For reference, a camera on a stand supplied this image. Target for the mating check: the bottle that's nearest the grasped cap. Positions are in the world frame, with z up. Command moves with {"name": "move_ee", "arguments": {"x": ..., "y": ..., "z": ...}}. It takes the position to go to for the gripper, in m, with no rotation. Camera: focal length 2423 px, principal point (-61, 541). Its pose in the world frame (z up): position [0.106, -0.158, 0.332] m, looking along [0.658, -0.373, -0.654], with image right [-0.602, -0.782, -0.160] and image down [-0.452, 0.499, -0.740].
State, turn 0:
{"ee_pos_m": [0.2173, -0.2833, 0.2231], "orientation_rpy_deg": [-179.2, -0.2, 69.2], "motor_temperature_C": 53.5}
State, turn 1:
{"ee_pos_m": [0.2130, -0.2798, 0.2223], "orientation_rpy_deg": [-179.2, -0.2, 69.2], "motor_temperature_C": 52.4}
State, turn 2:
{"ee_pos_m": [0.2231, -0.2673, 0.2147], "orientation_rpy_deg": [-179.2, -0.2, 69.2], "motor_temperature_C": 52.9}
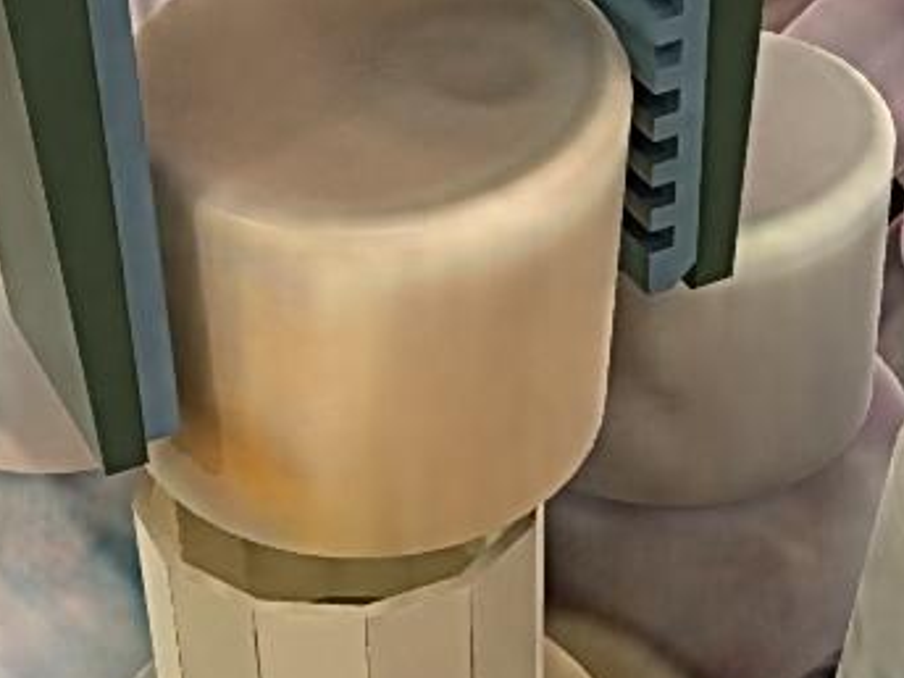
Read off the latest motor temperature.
52.9 C
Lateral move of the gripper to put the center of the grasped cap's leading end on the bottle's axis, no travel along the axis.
{"name": "move_ee", "arguments": {"x": 0.2203, "y": -0.2615, "z": 0.2147}}
